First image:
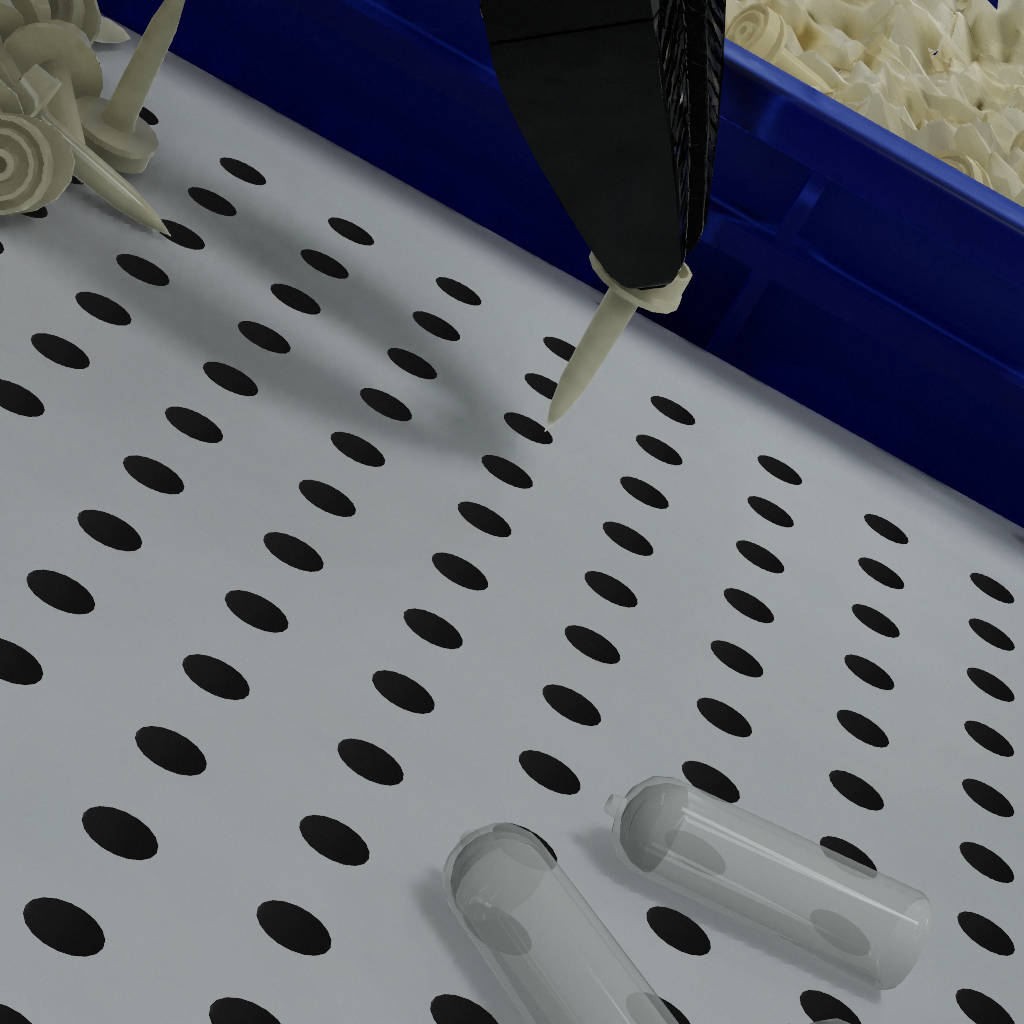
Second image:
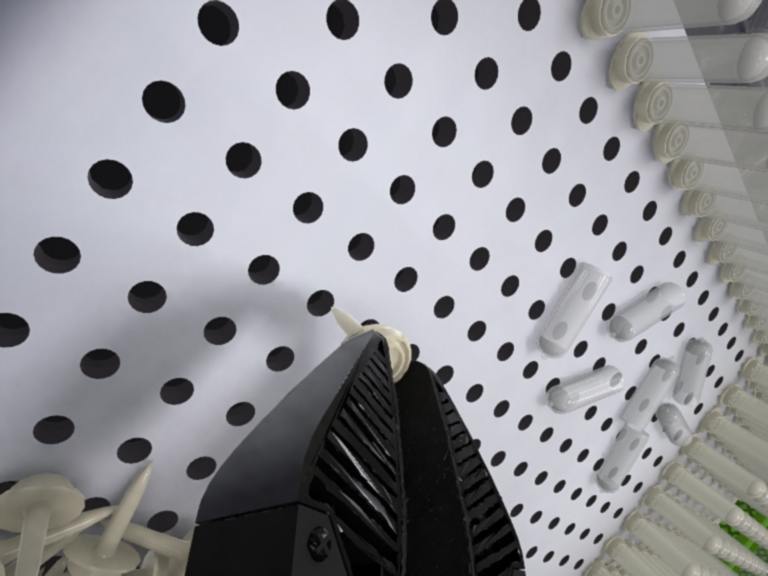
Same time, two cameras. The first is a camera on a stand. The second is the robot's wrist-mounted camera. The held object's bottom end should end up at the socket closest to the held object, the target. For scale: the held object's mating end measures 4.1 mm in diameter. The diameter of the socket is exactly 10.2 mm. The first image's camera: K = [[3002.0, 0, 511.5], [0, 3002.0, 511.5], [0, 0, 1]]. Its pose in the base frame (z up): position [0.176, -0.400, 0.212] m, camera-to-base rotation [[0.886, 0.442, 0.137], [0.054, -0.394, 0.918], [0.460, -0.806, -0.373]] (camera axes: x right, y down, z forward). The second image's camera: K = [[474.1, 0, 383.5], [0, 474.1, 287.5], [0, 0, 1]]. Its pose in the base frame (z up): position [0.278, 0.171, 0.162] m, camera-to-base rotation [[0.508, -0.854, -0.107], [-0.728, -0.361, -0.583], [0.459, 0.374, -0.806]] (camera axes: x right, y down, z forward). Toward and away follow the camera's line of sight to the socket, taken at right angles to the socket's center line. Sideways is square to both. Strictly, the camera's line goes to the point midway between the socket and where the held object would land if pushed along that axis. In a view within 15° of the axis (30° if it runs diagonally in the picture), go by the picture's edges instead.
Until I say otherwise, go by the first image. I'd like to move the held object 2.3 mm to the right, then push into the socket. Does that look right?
No. That move goes the wrong way. Shift the held object 2.3 mm to the left. Then guide it straight in.
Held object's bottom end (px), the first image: (544, 432)
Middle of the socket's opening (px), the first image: (507, 471)
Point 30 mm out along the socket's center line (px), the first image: (587, 330)
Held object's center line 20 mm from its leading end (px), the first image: (598, 339)
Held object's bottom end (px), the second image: (330, 306)
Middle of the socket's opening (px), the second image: (320, 303)
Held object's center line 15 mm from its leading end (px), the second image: (349, 326)
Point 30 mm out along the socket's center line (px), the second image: (355, 343)
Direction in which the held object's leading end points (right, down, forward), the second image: [-0.47, -0.37, 0.80]
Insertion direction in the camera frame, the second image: [-0.46, -0.37, 0.81]
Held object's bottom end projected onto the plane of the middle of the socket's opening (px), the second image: (320, 295)
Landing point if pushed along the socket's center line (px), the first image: (520, 474)
